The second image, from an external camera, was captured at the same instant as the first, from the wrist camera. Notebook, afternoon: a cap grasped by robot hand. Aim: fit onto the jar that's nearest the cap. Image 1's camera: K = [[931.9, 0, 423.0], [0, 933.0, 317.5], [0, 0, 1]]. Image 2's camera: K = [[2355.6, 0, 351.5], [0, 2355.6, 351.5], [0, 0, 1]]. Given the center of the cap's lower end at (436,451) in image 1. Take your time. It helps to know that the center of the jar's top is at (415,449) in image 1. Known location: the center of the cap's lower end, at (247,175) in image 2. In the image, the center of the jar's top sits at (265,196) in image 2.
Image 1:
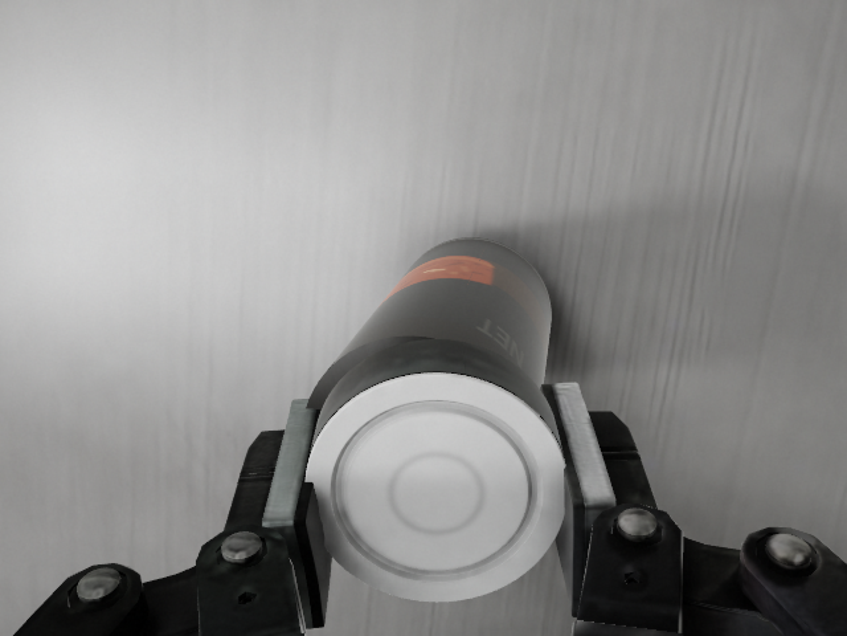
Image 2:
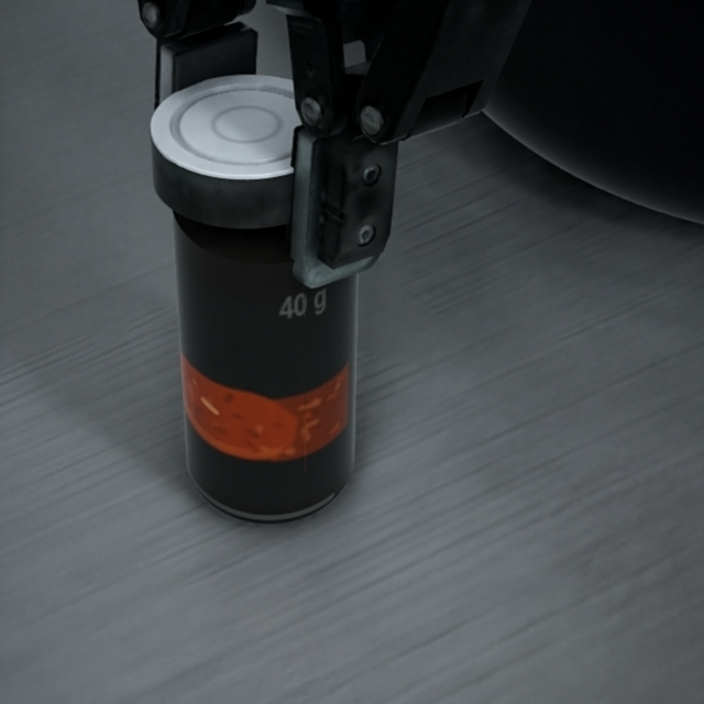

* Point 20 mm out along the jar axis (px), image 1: (393,504)
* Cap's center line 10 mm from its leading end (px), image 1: (436,484)
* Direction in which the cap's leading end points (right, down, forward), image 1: [0.01, -0.38, 0.93]
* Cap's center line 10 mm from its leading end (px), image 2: (246,135)
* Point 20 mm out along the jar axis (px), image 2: (263,125)
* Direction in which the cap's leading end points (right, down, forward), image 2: [-0.01, 0.80, 0.60]
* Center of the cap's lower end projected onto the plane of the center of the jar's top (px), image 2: (248,188)
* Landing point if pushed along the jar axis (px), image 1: (439,442)
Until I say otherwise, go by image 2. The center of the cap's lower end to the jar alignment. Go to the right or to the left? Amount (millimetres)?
Right, 3.7 mm
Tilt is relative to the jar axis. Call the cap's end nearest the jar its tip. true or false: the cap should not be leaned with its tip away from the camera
false
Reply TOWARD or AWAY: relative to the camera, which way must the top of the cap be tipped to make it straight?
TOWARD
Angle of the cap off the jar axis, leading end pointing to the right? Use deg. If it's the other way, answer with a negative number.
-1
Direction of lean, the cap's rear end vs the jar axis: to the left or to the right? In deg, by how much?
Right, 1°
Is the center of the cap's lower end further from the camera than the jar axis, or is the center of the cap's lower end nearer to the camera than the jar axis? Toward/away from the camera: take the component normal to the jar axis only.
Further
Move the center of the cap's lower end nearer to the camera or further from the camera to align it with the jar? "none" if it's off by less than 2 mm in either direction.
Nearer
